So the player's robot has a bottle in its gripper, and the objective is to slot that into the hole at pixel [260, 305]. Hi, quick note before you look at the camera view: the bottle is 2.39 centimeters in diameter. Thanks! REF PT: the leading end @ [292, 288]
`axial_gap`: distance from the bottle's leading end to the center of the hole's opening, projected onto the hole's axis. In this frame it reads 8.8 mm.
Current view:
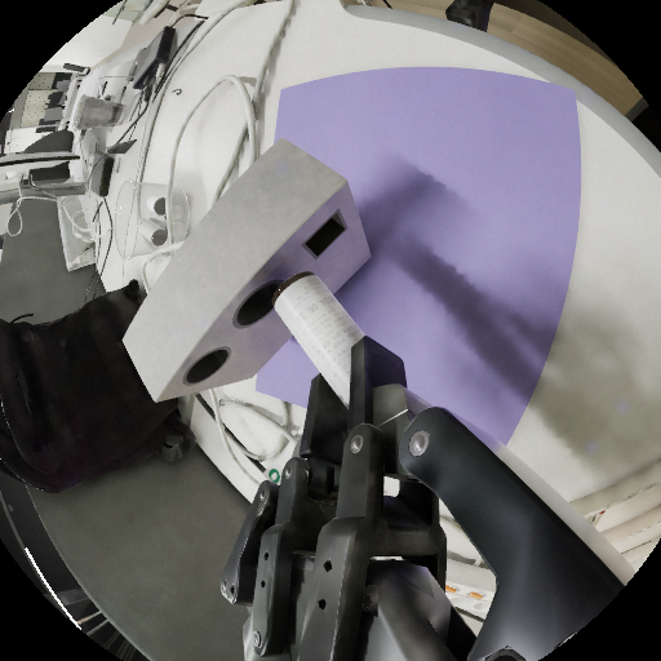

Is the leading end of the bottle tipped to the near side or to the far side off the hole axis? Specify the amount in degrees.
2.0° to the far side

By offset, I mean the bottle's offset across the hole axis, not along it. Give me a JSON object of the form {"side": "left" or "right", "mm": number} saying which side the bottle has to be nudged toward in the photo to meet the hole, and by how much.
{"side": "left", "mm": 16.6}

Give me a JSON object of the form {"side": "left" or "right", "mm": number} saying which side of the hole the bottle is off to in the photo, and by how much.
{"side": "right", "mm": 16.6}

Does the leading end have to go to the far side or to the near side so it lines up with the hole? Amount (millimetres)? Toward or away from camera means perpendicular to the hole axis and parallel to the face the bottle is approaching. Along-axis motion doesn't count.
9.3 mm to the far side

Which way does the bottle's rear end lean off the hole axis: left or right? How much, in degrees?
5.8° left

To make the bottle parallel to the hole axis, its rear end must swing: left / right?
right

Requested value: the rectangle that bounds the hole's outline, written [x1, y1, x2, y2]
[236, 283, 282, 325]

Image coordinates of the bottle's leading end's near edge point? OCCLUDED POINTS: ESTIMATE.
[286, 278]

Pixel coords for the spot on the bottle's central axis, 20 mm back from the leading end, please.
[318, 322]

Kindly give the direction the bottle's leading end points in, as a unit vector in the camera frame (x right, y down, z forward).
[-0.59, -0.77, 0.22]

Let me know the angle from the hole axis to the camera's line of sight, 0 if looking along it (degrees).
65.6

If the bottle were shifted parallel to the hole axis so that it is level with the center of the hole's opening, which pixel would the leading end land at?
[280, 275]

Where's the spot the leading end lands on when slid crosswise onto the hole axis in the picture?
[271, 317]
